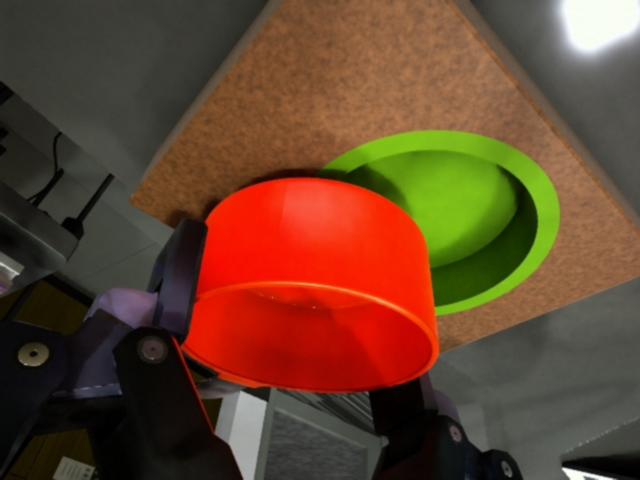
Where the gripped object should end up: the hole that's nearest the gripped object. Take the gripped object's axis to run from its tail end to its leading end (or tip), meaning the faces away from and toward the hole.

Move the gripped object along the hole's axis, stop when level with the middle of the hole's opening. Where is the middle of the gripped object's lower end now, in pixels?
(317, 229)
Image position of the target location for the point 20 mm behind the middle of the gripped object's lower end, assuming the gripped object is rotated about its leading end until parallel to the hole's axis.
(308, 302)
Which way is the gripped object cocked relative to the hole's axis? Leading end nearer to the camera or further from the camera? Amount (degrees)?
7 deg nearer
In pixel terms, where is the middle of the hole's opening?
(416, 243)
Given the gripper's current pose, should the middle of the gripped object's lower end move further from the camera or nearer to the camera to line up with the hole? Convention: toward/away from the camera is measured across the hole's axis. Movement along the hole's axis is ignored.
Further
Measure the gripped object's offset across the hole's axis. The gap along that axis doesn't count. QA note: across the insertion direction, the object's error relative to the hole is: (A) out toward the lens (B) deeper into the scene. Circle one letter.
A
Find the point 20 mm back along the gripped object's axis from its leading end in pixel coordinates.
(308, 307)
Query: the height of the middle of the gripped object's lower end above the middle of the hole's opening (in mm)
10.1
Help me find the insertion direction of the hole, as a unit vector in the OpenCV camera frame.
[0.08, -0.72, 0.68]
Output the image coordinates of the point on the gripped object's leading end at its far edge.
(323, 303)
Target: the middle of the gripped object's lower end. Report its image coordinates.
(315, 251)
